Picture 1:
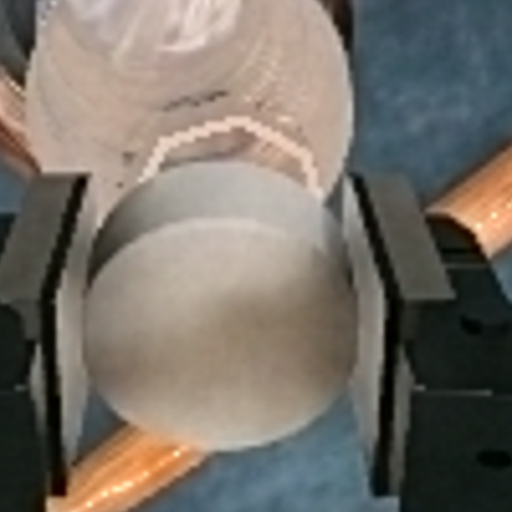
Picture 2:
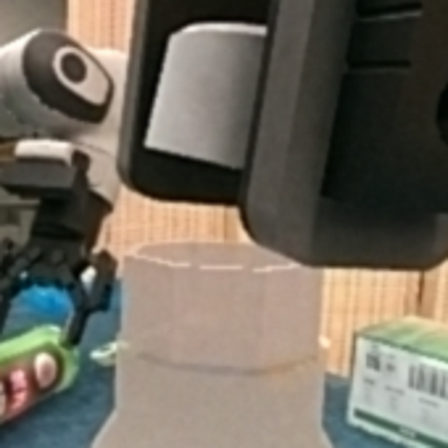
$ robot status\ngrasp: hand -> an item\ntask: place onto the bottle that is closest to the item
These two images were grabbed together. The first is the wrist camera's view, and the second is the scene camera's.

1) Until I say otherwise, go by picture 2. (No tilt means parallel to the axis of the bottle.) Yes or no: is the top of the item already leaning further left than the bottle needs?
no
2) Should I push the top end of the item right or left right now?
Left
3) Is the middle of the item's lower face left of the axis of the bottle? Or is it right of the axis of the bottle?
Right
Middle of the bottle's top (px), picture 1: [227, 213]
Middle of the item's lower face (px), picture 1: [219, 277]
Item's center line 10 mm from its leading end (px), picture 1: [219, 324]
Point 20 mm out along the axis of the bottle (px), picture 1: [246, 269]
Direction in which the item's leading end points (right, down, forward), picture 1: [0.01, -0.53, 0.85]
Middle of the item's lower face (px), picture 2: [266, 174]
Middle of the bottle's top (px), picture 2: [221, 252]
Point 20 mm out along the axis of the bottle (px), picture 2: [228, 88]
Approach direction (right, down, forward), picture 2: [-0.03, 0.99, 0.12]
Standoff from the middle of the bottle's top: 9.8 mm
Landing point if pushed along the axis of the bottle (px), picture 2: [262, 254]
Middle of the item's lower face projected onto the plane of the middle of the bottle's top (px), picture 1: [211, 249]
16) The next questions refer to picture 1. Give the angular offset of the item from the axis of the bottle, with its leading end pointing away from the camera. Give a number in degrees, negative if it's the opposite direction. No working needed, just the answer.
-9
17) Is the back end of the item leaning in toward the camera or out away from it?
away
